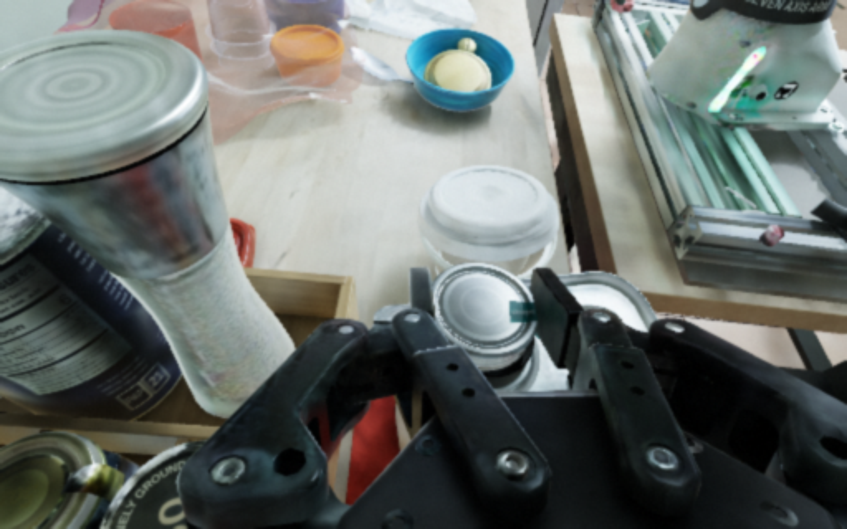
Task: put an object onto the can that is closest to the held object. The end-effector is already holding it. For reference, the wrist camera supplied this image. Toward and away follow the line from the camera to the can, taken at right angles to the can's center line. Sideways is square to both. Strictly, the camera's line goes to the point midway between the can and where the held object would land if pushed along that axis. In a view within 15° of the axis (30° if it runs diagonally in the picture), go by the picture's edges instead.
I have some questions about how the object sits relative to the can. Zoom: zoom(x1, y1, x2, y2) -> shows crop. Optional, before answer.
zoom(370, 210, 570, 410)
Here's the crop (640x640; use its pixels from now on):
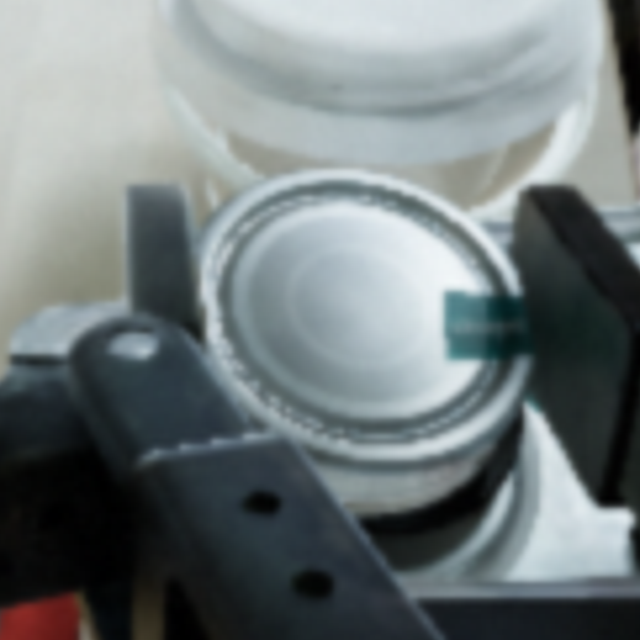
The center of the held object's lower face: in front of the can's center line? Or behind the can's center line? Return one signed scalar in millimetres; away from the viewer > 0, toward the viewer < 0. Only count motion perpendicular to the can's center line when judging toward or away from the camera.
0.2
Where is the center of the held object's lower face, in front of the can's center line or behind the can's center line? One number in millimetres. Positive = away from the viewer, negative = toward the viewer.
0.2
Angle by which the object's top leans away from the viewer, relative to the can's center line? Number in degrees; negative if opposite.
3
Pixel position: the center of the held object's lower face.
[338, 361]
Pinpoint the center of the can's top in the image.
[374, 391]
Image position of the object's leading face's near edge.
[280, 504]
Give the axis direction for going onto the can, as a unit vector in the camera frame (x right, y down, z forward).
[-0.08, 0.60, 0.79]
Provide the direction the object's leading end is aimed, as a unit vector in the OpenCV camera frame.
[-0.10, 0.63, 0.77]
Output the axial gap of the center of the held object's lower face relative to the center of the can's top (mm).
3.0 mm
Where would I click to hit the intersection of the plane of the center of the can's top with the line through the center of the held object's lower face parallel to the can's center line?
[334, 373]
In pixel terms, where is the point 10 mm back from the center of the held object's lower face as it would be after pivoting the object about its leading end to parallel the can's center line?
[353, 320]
